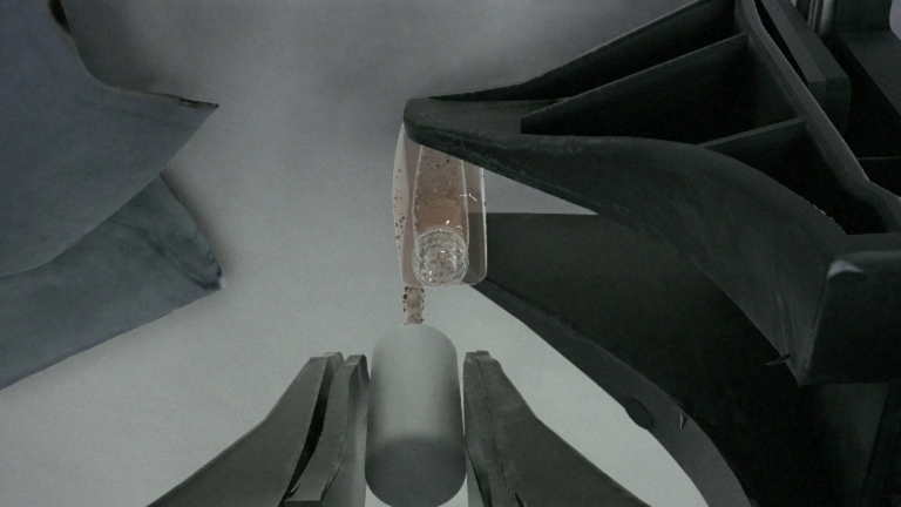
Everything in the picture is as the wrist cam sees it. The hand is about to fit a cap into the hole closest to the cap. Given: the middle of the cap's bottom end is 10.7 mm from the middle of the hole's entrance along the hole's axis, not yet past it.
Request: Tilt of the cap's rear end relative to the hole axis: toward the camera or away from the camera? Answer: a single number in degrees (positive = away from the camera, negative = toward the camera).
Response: -8

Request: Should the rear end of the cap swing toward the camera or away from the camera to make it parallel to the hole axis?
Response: Away

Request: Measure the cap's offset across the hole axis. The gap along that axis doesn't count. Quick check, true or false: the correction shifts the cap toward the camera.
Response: False

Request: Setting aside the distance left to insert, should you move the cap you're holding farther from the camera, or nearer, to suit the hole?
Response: Farther

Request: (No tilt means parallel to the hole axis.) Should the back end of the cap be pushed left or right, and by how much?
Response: Left, 3°

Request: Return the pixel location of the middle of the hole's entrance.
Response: (439, 270)

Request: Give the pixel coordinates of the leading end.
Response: (413, 290)

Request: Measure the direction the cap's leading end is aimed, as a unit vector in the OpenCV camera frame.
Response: [-0.04, -0.45, 0.89]

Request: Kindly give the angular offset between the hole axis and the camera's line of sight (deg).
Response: 35°

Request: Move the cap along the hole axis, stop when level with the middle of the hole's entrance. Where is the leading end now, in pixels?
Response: (416, 260)

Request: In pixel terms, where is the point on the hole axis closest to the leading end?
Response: (438, 301)
